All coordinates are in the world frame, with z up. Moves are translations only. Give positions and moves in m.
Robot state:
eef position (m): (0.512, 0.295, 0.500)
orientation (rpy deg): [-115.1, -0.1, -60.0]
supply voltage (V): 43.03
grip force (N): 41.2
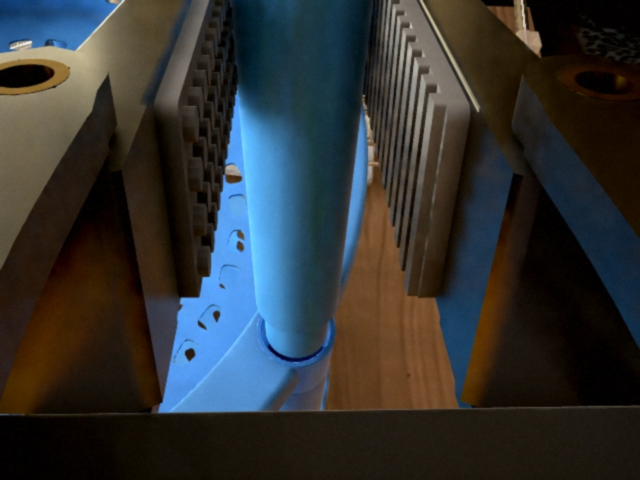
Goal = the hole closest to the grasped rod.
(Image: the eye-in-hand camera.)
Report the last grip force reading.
41.2 N
